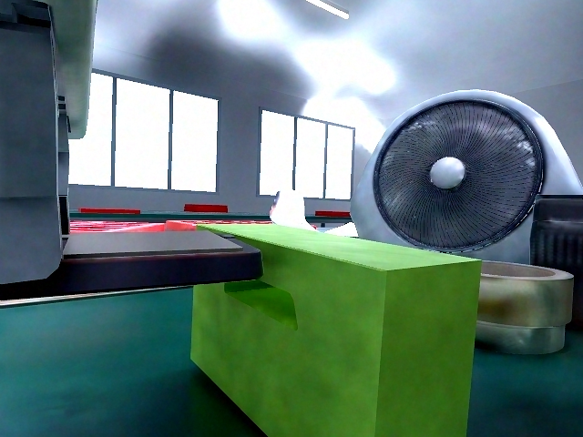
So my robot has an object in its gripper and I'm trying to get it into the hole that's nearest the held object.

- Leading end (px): (243, 251)
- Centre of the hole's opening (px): (256, 294)
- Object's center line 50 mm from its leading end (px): (93, 258)
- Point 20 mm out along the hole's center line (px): (206, 300)
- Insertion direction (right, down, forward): [0.80, 0.01, 0.59]
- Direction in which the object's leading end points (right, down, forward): [0.89, 0.00, 0.46]
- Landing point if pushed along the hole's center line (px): (253, 251)
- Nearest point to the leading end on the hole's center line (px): (245, 295)

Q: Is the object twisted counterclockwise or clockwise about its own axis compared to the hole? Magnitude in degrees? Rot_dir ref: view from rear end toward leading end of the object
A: Clockwise, 1 degree

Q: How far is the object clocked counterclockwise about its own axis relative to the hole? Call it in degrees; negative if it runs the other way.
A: -1

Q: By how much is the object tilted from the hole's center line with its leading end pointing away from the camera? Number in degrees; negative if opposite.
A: -9

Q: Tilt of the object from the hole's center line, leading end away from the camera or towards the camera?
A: Towards

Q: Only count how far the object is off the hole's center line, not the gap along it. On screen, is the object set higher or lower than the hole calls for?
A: higher

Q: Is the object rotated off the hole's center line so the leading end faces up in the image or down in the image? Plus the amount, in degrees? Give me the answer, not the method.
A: Down, 1 degree
